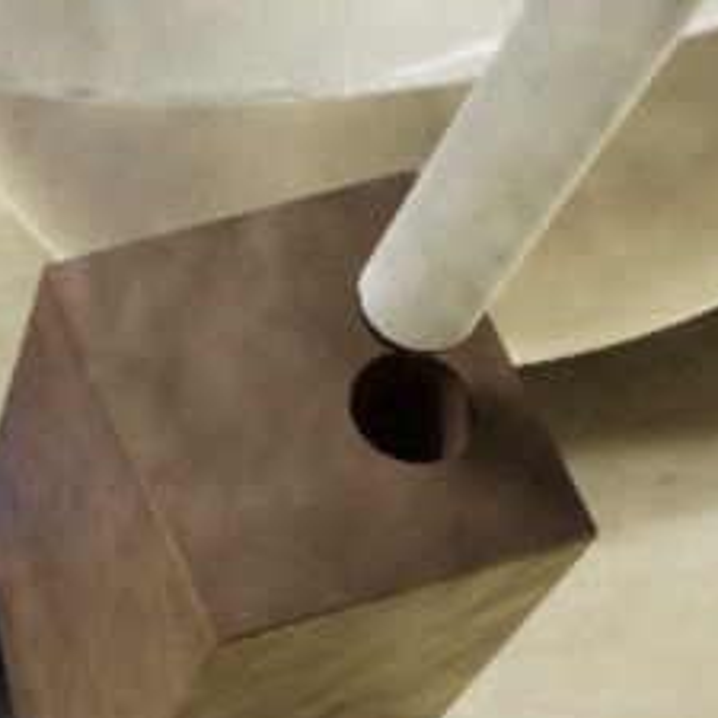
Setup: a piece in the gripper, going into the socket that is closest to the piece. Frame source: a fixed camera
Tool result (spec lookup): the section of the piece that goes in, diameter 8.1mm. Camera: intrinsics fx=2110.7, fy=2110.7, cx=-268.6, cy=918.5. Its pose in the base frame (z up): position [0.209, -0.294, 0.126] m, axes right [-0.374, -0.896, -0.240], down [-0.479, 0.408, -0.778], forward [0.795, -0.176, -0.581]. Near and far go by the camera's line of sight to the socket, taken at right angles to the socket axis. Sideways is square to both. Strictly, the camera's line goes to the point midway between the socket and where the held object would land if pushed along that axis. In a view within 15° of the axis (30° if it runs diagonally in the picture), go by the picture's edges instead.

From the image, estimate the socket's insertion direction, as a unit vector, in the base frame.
[0.61, 0.00, -0.79]
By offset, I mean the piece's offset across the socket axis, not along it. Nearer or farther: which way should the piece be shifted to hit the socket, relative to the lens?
Nearer
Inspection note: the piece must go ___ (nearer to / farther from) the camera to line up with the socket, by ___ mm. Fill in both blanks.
Nearer to, 1.3 mm
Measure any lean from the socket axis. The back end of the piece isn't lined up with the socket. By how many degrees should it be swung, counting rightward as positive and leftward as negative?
-2°
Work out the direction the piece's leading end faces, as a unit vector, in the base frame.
[0.64, 0.01, -0.77]
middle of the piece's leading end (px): (411, 309)
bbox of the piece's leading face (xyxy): [352, 257, 471, 362]
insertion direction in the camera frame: [-0.04, 0.32, 0.95]
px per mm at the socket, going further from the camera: 12.1
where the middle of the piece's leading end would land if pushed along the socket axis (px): (376, 370)
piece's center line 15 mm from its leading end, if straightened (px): (497, 161)
